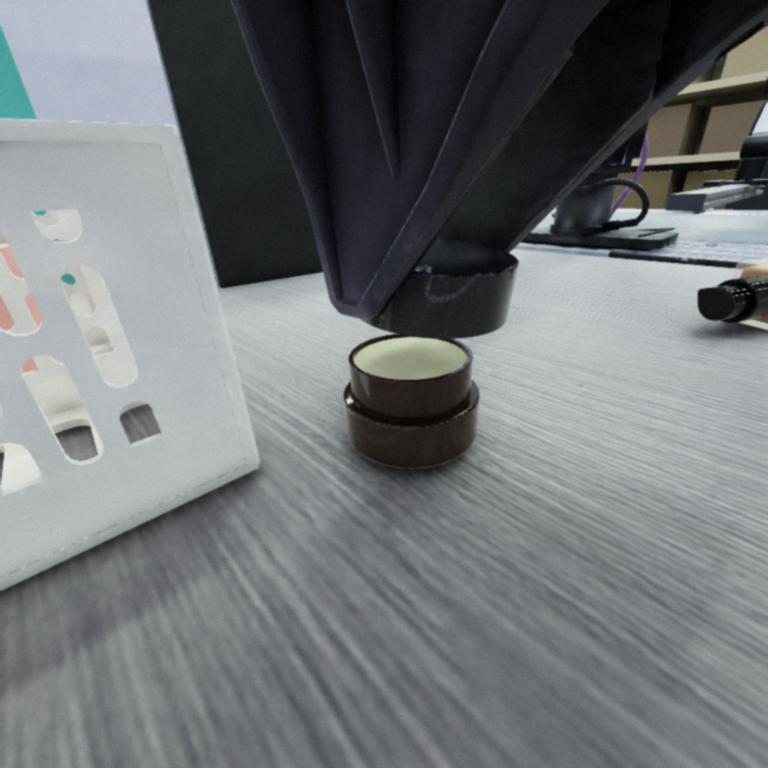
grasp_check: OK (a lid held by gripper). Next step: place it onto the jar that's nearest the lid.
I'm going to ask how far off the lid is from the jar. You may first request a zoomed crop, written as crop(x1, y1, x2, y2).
crop(320, 180, 600, 460)
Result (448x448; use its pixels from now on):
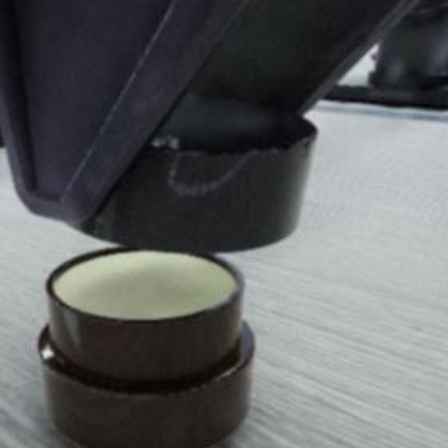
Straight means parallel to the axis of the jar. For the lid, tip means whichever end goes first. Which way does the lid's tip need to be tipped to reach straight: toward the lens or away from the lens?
Toward the lens, by 2°.
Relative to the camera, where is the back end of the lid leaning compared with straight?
Toward the camera
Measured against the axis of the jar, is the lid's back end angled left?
no
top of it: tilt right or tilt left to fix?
left
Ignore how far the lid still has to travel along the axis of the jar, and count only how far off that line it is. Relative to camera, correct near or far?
Far
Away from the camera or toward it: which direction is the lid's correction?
Away from the camera.
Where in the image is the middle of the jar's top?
[143, 277]
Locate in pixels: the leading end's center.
[173, 205]
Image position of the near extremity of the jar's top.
[141, 323]
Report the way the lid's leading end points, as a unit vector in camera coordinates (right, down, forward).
[-0.04, 0.86, 0.51]
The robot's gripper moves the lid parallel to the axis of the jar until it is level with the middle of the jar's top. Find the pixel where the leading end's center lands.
[172, 285]
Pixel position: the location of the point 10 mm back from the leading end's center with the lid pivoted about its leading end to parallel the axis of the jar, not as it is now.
[173, 149]
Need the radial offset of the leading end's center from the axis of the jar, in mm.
7.0
